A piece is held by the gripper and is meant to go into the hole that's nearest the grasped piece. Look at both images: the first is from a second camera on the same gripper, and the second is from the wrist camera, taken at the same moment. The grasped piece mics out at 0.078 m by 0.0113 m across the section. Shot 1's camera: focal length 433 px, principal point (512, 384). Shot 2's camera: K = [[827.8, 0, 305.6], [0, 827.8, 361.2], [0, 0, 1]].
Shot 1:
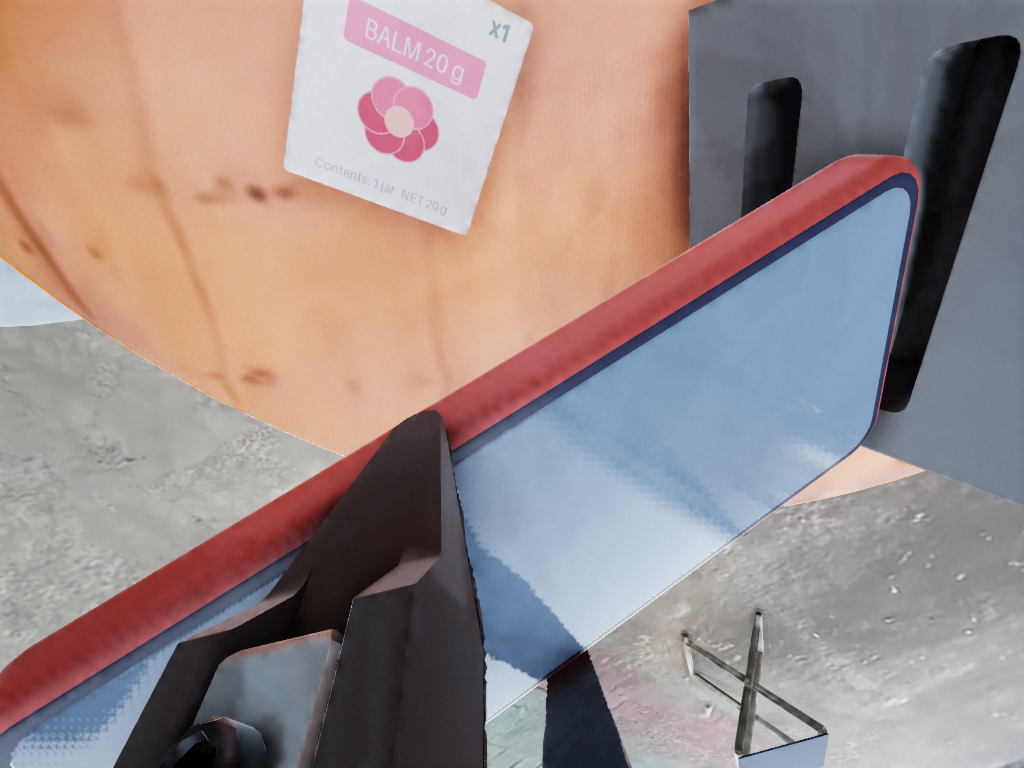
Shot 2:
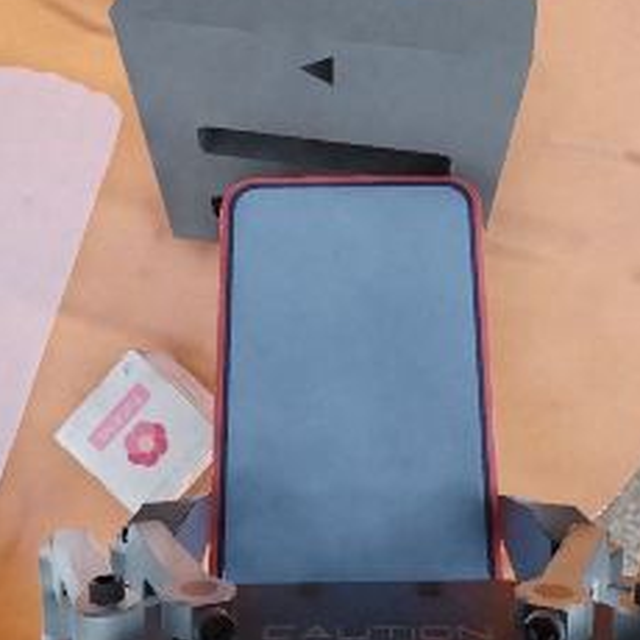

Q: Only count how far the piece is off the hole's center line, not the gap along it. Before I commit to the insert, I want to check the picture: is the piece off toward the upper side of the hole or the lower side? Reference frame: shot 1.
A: It's off toward the lower side in the picture.
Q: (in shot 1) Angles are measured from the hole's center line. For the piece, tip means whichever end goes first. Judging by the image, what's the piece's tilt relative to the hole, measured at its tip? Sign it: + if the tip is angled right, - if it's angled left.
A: 7°
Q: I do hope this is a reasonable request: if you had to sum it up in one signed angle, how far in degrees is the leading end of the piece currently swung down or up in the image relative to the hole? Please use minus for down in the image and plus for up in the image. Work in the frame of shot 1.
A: +13°
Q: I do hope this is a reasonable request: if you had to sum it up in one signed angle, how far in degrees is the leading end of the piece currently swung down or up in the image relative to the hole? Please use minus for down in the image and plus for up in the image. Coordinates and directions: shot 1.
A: +13°
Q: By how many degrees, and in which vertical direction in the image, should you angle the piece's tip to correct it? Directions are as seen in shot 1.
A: 13° down
